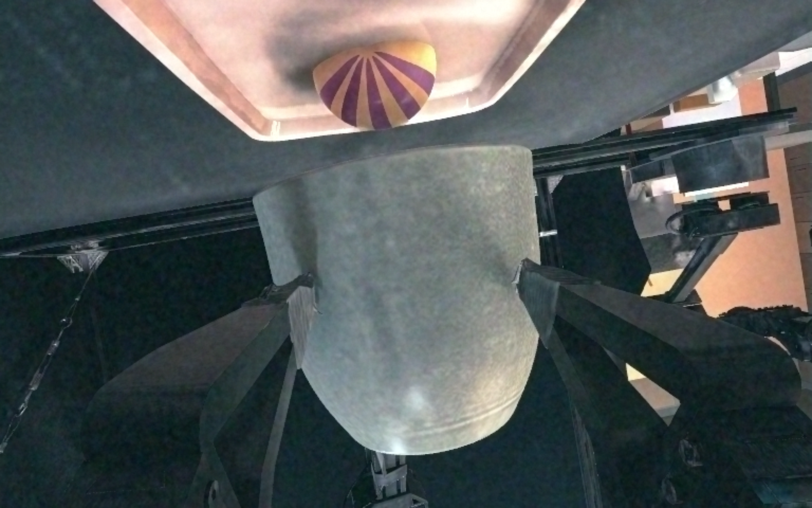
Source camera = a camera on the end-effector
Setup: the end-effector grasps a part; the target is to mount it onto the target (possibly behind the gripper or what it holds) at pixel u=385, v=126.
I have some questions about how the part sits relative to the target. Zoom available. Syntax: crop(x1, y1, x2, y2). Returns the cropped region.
crop(180, 30, 550, 400)
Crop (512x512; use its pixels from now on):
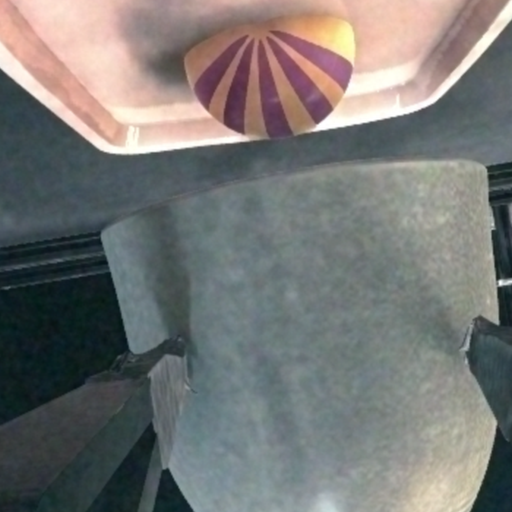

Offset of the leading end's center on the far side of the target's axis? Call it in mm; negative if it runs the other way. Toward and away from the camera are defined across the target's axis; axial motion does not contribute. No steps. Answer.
-1.6

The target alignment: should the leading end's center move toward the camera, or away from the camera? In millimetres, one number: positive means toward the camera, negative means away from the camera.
-1.6

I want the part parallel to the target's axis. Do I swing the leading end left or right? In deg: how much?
Left, 0.3 degrees

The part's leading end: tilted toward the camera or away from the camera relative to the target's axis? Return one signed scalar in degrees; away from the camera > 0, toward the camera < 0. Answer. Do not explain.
0.0

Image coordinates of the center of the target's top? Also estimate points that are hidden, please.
(284, 133)

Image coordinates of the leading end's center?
(296, 205)

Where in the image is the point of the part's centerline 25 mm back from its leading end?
(308, 279)

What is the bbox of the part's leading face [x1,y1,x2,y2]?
[102, 152, 484, 240]

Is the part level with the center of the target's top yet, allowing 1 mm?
No

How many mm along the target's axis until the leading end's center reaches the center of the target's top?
24.5 mm

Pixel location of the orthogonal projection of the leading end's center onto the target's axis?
(296, 206)

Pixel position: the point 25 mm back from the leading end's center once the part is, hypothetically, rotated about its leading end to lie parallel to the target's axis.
(309, 279)

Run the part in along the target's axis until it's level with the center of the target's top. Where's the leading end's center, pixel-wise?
(283, 132)
